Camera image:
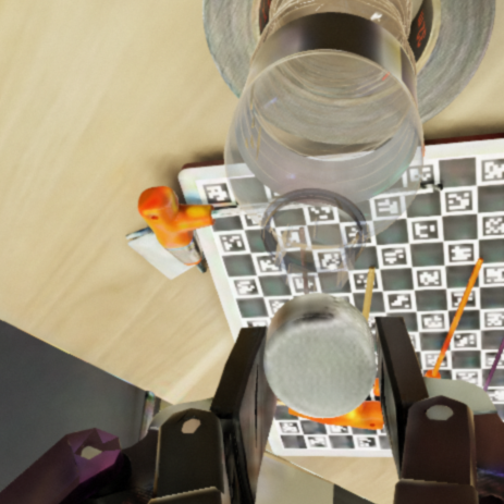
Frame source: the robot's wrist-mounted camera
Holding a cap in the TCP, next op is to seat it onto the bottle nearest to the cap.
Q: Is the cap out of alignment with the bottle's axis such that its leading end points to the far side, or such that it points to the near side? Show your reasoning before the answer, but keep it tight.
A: Leading end at [320, 343]
10 mm back along its center line: [318, 364]
If it were straight, that would be at [317, 377]
The difference has a component of 10.3 px to the near side
At about 2.82 px/mm, that's 10.3 / 2.82 = 3.7 mm
Its rear end leans asin(3.7 / 10) = 22° that way, so its leading end points to the far side
So: Far side
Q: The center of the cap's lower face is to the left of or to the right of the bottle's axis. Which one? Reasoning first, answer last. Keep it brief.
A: Leading end at [320, 343], bottle at [314, 266]
Gap along the axis ≈ 24.2 mm
Pushed straight on, it lands at [325, 273]
Its miss has a component of 11.6 px right
Scale that way ≈ 3.75 px/mm
Offset = 11.6 / 3.75 = 3.1 mm
So: Right
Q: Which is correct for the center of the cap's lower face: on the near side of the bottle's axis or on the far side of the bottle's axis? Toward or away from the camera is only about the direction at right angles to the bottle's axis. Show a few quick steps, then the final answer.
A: Leading end at [320, 343], bottle at [314, 266]
Gap along the axis ≈ 24.2 mm
Pushed straight on, it lands at [325, 273]
Its miss has a component of 5.9 px to the far side
Scale that way ≈ 2.73 px/mm
Offset = 5.9 / 2.73 = 2.2 mm
So: Far side
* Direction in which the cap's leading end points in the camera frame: [0.12, -0.27, 0.96]
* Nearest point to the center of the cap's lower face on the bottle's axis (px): [307, 336]
